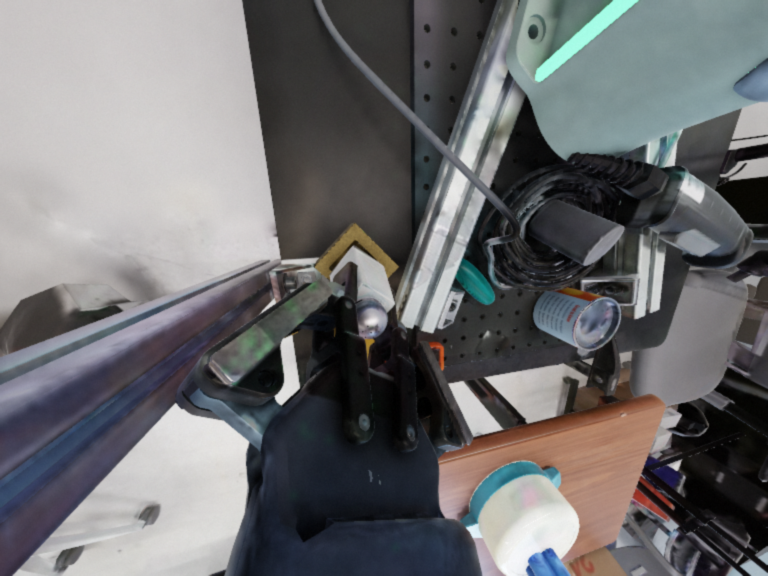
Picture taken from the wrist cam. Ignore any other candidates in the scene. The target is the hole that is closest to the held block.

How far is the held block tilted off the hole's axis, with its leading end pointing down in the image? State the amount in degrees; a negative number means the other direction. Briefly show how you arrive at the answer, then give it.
Leading end at [357, 270]
50 mm back along its center line: [364, 303]
If it were straight, that would be at [364, 284]
The difference has a component of 20.0 px down in the image
At about 1.42 px/mm, that's 20.0 / 1.42 = 14.1 mm
Its rear end leans asin(14.1 / 50) = 16° that way, so its leading end points up in the image
Answer: -16

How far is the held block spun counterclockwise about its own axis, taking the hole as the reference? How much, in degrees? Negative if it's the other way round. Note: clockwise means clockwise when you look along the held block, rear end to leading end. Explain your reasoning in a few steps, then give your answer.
Across its leading end, its midline runs from [345, 284] to [369, 255]
Matched to the hole, that would run from [343, 283] to [371, 256]
So it's rolled about 6° counterclockwise
Answer: 6
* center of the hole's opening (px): [356, 267]
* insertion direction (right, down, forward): [-0.21, -0.26, 0.94]
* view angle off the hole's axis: 11°
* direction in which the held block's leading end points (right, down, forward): [-0.20, -0.52, 0.83]

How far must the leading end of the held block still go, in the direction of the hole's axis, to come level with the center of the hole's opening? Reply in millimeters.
Unclear from nearly end-on: probably 5 to 26 mm. A side view would help.
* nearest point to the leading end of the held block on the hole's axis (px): [357, 269]
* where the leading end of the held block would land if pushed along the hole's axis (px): [356, 268]
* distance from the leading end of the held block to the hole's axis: 1.1 mm
